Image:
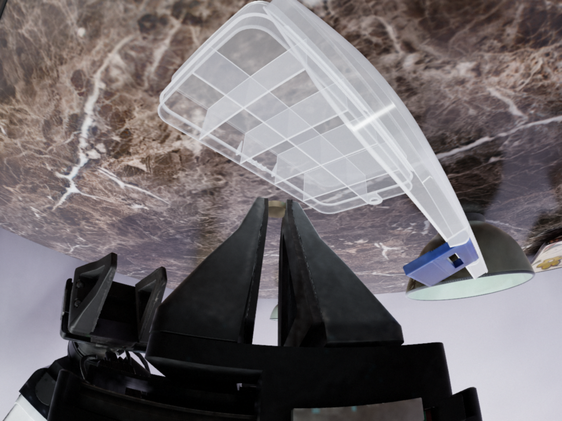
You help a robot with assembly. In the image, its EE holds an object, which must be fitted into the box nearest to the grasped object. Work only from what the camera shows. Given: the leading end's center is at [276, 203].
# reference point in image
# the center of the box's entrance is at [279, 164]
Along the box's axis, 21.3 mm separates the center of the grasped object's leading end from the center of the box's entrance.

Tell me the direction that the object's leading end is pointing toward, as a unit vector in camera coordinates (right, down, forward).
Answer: [0.06, -0.90, 0.43]
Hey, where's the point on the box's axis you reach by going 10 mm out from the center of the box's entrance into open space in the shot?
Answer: [278, 182]
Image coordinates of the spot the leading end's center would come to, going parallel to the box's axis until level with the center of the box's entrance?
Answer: [279, 164]
